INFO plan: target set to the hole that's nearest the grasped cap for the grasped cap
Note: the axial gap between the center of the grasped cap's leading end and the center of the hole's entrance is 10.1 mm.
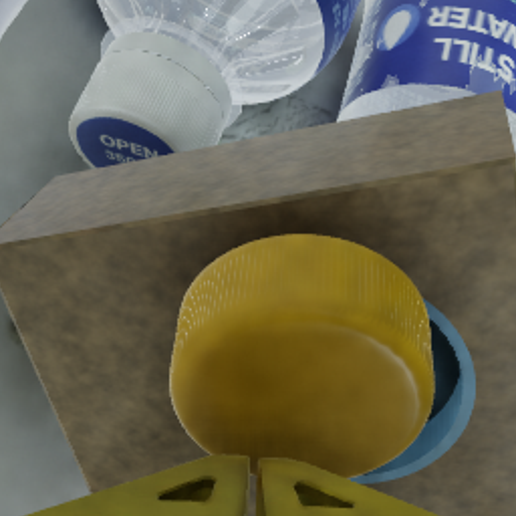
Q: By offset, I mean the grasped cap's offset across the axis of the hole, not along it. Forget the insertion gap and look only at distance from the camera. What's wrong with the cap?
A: Too close to the camera.

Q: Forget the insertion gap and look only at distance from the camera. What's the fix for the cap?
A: Move it away from the camera.

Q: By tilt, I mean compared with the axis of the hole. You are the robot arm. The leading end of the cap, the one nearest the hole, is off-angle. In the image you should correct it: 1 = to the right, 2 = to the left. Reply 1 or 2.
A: 1

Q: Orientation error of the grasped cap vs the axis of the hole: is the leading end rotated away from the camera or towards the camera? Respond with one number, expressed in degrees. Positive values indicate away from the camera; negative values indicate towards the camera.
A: -9

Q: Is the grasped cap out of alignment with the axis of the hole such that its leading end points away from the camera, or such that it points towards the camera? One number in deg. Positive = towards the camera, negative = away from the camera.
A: 9
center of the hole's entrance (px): (342, 386)
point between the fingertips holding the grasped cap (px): (254, 474)
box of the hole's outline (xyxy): [228, 285, 462, 475]
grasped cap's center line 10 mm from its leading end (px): (299, 394)
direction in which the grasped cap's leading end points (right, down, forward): [0.09, -0.67, 0.74]
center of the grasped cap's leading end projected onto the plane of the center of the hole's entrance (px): (312, 295)
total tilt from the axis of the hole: 12°
